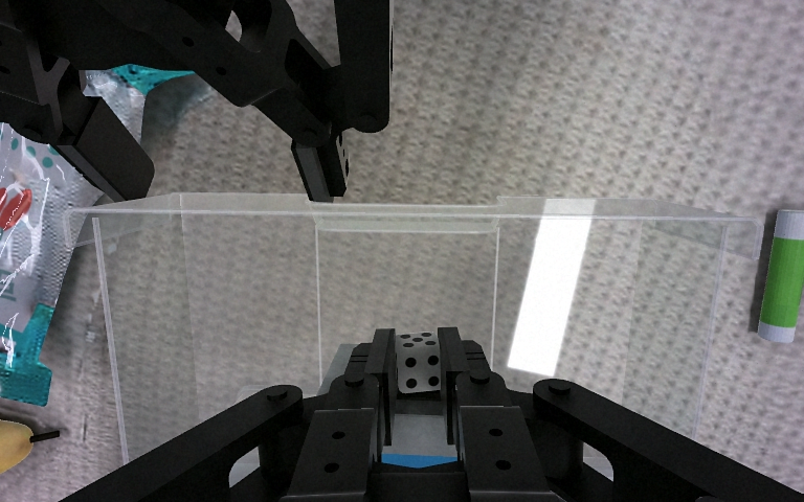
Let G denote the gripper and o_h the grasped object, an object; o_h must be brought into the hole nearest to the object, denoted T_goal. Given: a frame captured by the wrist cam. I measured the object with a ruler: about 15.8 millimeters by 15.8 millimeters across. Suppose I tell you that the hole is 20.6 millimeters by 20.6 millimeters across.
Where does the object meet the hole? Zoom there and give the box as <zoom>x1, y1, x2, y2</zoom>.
<zoom>360, 320, 490, 450</zoom>
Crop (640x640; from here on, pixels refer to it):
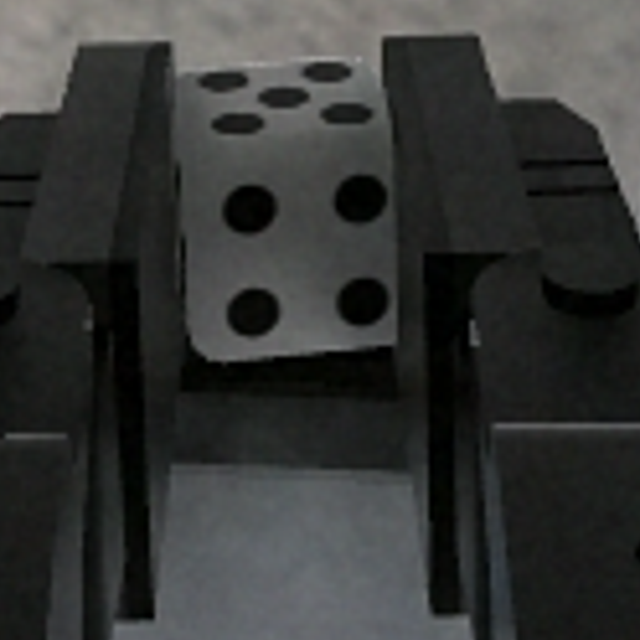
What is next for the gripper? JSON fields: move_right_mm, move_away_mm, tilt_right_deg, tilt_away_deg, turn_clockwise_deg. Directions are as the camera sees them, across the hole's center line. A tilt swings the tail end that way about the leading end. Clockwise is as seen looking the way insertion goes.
{"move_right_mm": 1.6, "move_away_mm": 7.7, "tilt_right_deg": 3, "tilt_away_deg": 1, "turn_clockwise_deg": 10}
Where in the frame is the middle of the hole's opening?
(312, 312)
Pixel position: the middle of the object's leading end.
(290, 307)
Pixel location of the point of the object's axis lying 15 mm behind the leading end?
(284, 108)
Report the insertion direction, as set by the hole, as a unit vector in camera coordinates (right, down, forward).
[-0.02, 0.98, 0.19]
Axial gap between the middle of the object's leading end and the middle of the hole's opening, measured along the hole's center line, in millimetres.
4.4 mm
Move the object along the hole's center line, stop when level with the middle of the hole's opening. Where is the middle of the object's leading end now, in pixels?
(289, 364)
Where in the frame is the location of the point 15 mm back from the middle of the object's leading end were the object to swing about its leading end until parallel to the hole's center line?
(296, 106)
